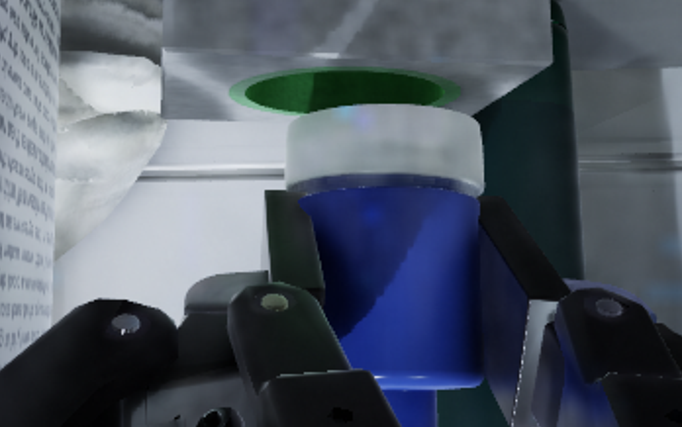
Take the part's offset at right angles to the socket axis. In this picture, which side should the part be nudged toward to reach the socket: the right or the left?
It should be nudged toward the left.

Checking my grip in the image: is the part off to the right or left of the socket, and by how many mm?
Right, 6.5 mm

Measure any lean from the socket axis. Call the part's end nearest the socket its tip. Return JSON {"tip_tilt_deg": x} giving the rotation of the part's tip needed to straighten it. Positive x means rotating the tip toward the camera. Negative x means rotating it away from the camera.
{"tip_tilt_deg": 4}

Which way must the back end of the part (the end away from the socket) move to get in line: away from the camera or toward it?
Away from the camera

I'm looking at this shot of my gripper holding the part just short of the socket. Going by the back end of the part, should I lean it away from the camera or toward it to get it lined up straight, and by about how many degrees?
Away from the camera, 4°
